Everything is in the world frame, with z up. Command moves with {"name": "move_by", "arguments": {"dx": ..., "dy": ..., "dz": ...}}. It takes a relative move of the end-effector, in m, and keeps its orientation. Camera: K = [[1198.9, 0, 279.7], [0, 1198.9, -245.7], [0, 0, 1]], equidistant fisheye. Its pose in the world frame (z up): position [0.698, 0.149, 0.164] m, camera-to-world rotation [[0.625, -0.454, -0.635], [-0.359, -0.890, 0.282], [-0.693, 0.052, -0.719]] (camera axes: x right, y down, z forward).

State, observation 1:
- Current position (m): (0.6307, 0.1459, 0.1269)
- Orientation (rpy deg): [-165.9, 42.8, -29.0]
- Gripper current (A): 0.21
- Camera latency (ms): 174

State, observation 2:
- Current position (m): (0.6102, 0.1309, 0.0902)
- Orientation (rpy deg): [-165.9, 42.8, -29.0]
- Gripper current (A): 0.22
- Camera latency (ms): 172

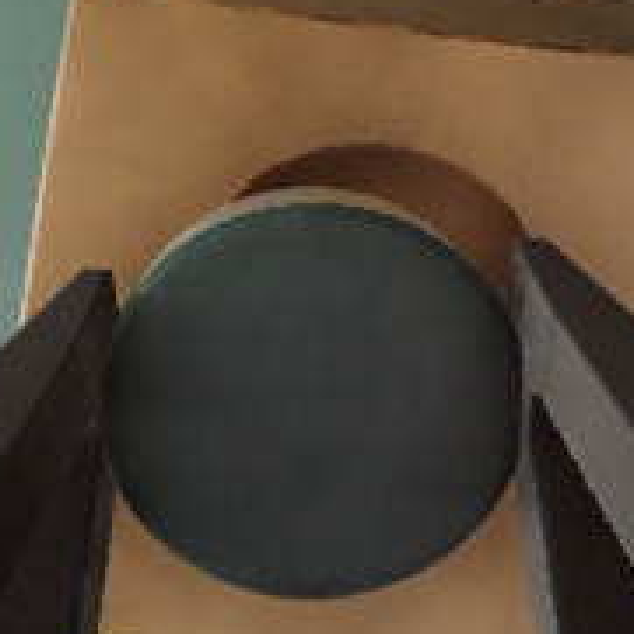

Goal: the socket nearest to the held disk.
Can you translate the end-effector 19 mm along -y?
{"name": "move_by", "arguments": {"dx": 0.0000, "dy": -0.0190, "dz": 0.0000}}

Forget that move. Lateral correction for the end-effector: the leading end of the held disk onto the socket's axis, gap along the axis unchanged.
{"name": "move_by", "arguments": {"dx": 0.0043, "dy": 0.0009, "dz": -0.0039}}

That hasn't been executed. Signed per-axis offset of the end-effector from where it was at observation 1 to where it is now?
(-0.0205, -0.0150, -0.0367)

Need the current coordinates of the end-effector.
(0.6102, 0.1309, 0.0902)
